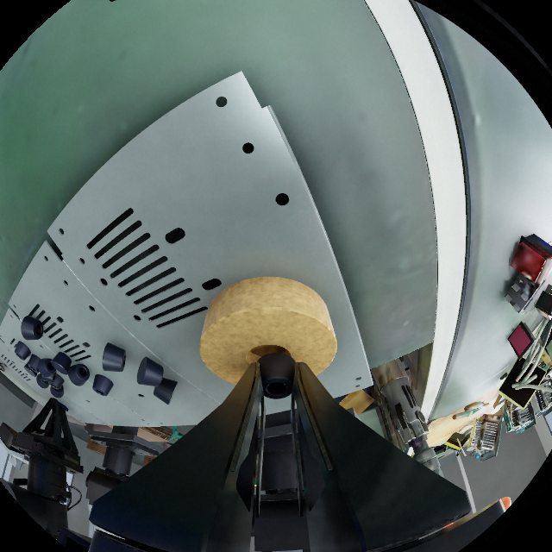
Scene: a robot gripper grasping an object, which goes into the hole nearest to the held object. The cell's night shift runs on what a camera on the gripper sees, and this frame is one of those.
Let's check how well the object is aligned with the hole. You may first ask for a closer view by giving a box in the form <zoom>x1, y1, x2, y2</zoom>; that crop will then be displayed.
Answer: <zoom>210, 310, 310, 410</zoom>
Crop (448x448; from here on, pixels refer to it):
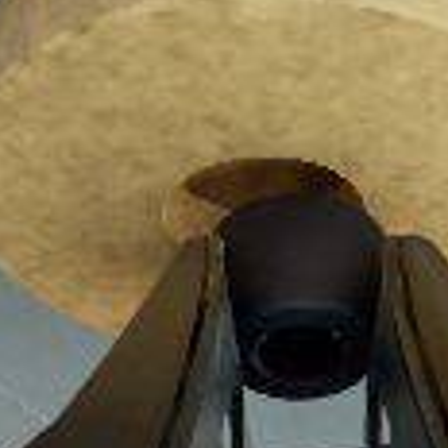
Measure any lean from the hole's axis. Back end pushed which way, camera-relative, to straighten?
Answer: Away from the camera.
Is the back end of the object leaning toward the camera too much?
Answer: Yes
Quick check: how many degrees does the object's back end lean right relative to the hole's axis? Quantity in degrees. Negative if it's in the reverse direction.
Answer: -0.8
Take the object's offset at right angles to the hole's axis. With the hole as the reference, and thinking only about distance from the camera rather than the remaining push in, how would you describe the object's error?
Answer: Further from the camera than the target
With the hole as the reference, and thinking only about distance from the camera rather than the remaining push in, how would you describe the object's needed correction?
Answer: Closer to the camera
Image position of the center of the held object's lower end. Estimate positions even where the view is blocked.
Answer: (296, 259)
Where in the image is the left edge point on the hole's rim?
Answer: (163, 220)
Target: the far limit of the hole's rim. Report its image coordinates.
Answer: (267, 270)
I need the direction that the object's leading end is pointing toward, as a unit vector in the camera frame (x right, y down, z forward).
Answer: [-0.03, -0.38, 0.92]
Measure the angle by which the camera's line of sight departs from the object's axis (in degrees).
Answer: 44.7°
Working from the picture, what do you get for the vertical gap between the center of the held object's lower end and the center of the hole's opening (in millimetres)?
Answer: 3 mm
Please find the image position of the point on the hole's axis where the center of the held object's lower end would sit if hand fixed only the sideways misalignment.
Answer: (265, 243)
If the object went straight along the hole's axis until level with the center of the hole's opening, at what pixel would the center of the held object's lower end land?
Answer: (295, 233)
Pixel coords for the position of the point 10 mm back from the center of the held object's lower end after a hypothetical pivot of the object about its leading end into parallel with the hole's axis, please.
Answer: (301, 348)
